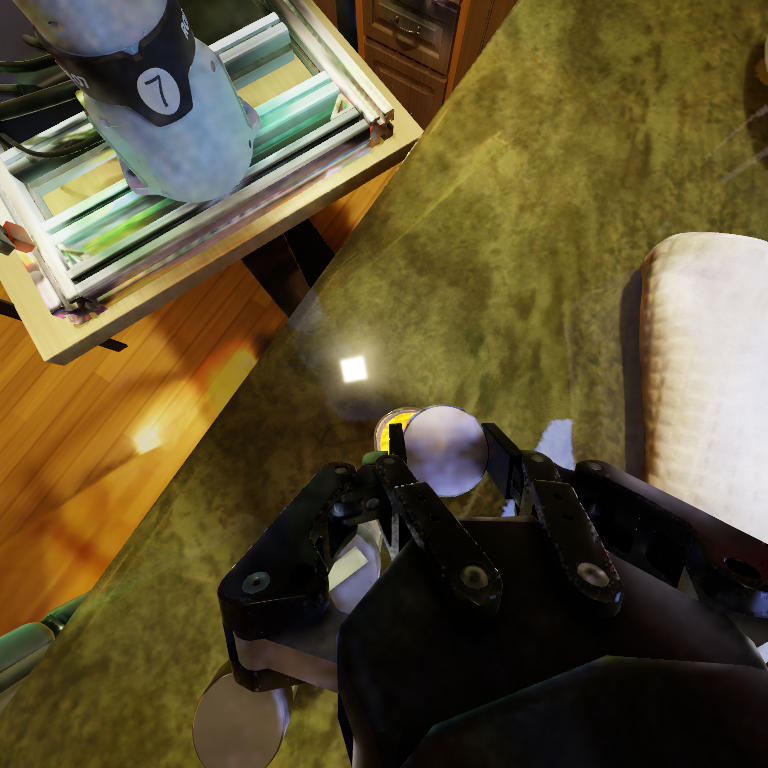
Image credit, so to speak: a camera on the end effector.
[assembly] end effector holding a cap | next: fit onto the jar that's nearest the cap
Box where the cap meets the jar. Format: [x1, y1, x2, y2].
[330, 350, 530, 550]
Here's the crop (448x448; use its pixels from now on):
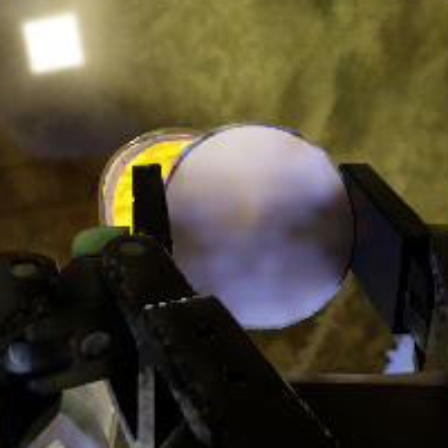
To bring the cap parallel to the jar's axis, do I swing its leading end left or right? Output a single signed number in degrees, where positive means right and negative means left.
-3
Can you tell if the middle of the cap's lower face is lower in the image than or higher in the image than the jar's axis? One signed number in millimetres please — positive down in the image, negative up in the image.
2
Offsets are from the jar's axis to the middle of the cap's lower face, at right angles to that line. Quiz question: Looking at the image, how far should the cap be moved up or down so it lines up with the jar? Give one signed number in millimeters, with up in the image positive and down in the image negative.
+2 mm
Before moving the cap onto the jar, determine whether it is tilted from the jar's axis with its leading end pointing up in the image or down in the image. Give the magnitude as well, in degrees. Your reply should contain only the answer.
0 deg
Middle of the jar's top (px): (184, 210)
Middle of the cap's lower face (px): (247, 219)
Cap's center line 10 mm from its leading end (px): (253, 220)
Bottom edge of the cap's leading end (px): (250, 319)
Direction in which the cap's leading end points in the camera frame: [0.05, 0.18, 0.98]
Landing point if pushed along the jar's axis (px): (245, 219)
